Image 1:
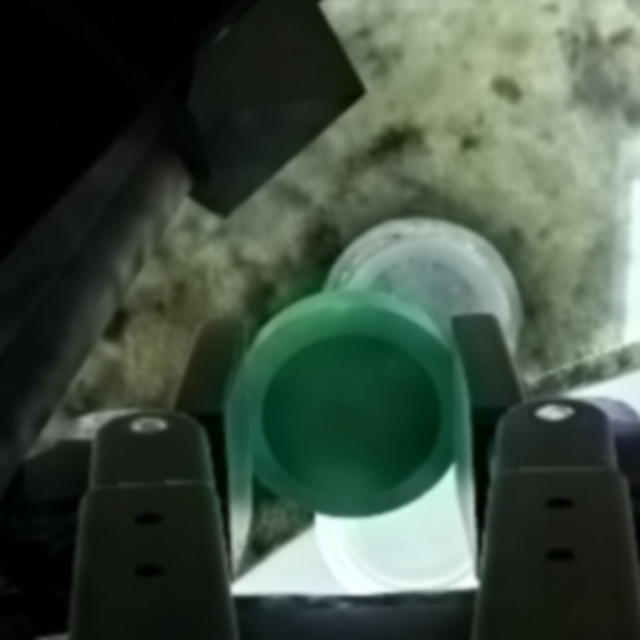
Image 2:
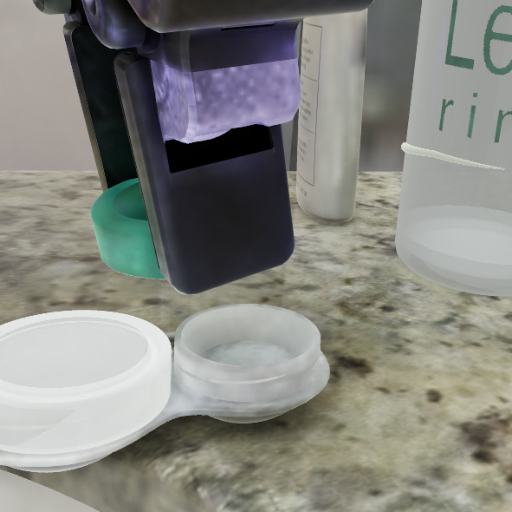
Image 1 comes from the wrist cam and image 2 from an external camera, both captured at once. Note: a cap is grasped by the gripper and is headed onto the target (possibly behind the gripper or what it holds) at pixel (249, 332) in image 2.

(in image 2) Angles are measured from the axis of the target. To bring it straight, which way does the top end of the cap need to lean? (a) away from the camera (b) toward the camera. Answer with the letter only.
a

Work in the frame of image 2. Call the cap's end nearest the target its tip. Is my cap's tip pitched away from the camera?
Yes.

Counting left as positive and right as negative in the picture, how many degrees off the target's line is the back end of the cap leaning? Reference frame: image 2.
10°

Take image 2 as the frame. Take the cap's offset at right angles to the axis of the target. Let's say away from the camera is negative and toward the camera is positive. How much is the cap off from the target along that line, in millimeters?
-6.4 mm

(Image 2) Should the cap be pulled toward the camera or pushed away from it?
pulled

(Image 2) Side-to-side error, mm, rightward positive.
-11.5 mm

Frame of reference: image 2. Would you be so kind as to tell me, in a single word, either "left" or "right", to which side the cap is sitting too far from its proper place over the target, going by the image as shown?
left

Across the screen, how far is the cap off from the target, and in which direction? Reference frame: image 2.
11.5 mm to the left
